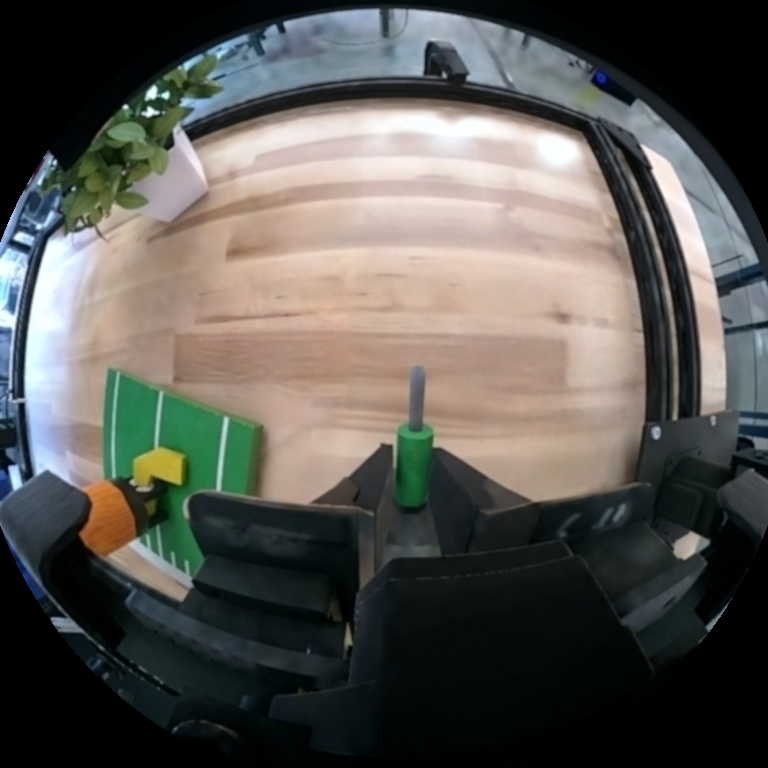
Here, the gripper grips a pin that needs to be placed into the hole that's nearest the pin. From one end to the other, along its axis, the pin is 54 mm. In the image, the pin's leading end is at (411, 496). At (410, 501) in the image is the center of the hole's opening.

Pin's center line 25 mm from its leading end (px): (414, 443)
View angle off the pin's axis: 50 deg
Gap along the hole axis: 0.0064 m
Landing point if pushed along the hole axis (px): (410, 506)
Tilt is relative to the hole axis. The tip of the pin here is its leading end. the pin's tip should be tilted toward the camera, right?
no
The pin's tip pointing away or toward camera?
toward
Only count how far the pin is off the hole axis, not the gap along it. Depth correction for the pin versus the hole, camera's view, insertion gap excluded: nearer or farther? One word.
farther
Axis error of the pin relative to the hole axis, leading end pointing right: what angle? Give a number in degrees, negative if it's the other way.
-1
